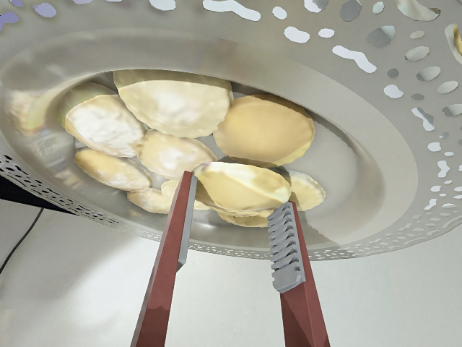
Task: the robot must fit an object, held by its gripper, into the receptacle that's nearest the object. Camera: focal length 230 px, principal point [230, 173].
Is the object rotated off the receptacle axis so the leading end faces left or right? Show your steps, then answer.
Leading end at [240, 189]
10 mm back along its center line: [239, 206]
If it were straight, that would be at [237, 206]
The difference has a component of 1.4 px right
At about 1.93 px/mm, that's 1.4 / 1.93 = 0.7 mm
Its rear end leans asin(0.7 / 10) = 4° that way, so its leading end points left
=> Left
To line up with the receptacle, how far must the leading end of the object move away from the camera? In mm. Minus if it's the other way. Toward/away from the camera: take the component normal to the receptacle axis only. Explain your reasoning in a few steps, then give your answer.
Leading end at [240, 189], receptacle at [206, 205]
Gap along the axis ≈ 4.3 mm
Pushed straight in, it lands at [241, 182]
Its miss has a component of 29.2 px towards the camera
Scale that way ≈ 0.67 px/mm
Offset = 29.2 / 0.67 = 43.6 mm
=> +43.6
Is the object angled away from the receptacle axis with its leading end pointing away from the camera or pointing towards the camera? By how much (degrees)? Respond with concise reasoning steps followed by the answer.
If it were straight, the object would be seen about 63° from end-on
It's seen about 62° from end-on
Its rear end leans 63 - 62 = 1° towards the camera, so its leading end points away from the camera
=> 1° away
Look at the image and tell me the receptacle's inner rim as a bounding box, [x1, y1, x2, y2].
[30, 70, 382, 248]
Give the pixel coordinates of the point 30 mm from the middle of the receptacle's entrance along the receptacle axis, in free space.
[197, 248]
